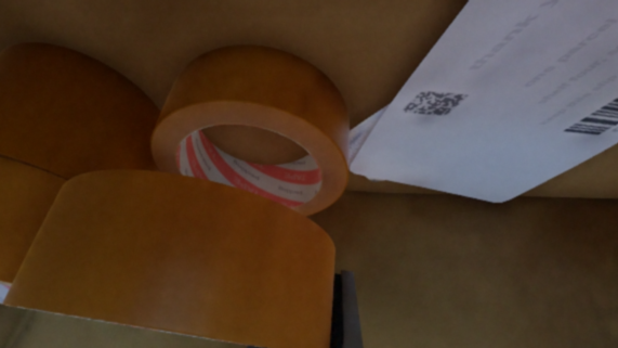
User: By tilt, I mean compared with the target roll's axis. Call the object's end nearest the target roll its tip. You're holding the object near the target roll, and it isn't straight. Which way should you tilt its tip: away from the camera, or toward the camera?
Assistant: away

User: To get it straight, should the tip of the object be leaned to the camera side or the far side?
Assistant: Lean it 4° to the far side.

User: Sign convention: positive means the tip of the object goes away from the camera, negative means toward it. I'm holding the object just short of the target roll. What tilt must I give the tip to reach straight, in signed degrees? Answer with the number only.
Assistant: 4

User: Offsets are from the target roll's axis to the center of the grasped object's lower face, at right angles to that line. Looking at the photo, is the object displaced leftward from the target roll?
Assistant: Yes

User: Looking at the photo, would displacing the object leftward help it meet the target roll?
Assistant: No

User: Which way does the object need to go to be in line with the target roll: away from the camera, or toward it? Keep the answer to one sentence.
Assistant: It needs to go away from the camera.
